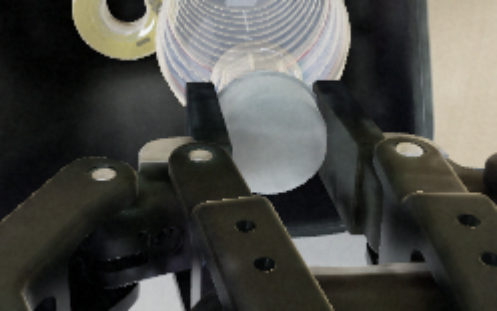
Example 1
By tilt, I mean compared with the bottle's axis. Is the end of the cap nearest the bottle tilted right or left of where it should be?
left

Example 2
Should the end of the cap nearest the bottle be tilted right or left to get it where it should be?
right
